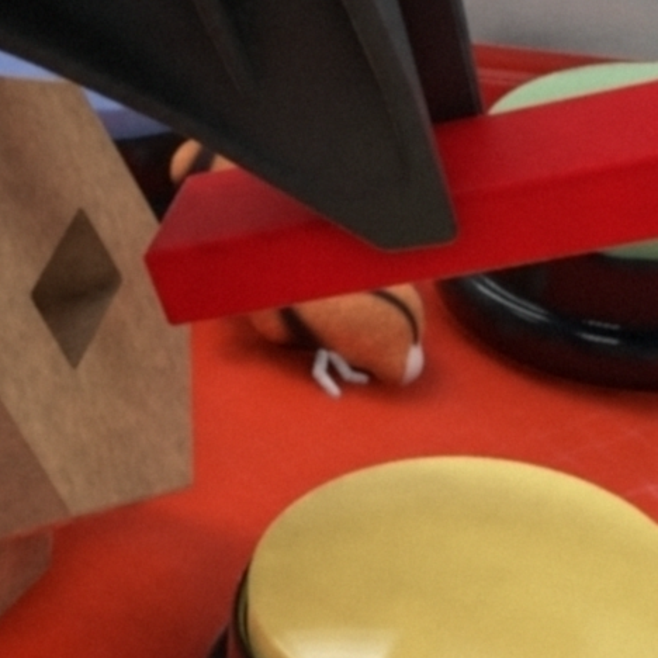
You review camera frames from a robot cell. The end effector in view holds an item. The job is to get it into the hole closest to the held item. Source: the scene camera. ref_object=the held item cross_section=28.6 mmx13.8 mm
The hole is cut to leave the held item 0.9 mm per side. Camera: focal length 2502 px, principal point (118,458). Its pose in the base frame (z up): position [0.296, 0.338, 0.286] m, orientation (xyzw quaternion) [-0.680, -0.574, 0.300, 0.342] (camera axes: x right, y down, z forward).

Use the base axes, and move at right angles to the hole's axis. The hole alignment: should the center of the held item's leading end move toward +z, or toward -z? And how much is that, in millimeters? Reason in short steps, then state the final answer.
Move toward the bottom of the picture ≈ 0.2 mm, along [0.54, 0.23, -0.81]
Move further from the camera ≈ 0.1 mm, along [-0.76, 0.55, -0.35]
z: 0.2 × -0.81 + 0.1 × -0.35 = -0.2 mm
Answer: 0.2 mm -z
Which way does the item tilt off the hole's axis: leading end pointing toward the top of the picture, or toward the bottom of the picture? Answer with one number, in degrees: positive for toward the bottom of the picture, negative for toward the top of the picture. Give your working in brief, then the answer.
Leading end at (176,251)
50 mm back along its center line: (468,194)
If it were straight, that would be at (453,154)
The difference has a component of 42.8 px toward the bottom of the picture
At about 6.48 px/mm, that's 42.8 / 6.48 = 6.6 mm
Its rear end leans asin(6.6 / 50) = 8° that way, so its leading end points toward the top of the picture
Answer: -8
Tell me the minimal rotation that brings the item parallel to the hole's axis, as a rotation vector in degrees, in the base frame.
[7, -4, 0]
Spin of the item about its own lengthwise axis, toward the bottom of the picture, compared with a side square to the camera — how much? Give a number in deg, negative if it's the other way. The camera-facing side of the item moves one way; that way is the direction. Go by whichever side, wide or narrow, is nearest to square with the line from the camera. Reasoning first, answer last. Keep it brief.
Across its leading end, its midline runs from (162,214) to (190,287)
Square to the camera, that would run from (168,209) to (184,292)
So it's rolled about 25° toward the bottom of the picture
Answer: 25
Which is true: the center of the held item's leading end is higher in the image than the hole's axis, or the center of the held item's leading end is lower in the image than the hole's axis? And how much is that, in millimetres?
0.2 mm higher
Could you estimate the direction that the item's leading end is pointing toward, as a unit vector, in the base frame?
[-0.40, -0.85, -0.35]
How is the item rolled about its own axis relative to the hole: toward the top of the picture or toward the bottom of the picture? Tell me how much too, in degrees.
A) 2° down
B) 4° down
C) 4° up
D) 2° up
D
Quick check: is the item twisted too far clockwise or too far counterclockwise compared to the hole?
clockwise
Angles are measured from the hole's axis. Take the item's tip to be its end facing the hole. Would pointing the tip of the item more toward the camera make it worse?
Yes
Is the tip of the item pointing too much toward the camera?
Yes
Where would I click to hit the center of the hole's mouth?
(77,286)
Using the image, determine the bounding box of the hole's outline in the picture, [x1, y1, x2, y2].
[28, 204, 124, 373]
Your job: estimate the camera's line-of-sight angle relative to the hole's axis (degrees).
62
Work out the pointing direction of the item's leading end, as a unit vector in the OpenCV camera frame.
[-0.90, 0.14, 0.42]
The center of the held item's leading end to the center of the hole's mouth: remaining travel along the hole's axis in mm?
19.5 mm
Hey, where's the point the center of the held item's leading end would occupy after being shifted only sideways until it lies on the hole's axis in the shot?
(177,252)
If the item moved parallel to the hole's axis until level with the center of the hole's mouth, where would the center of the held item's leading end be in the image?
(77,285)
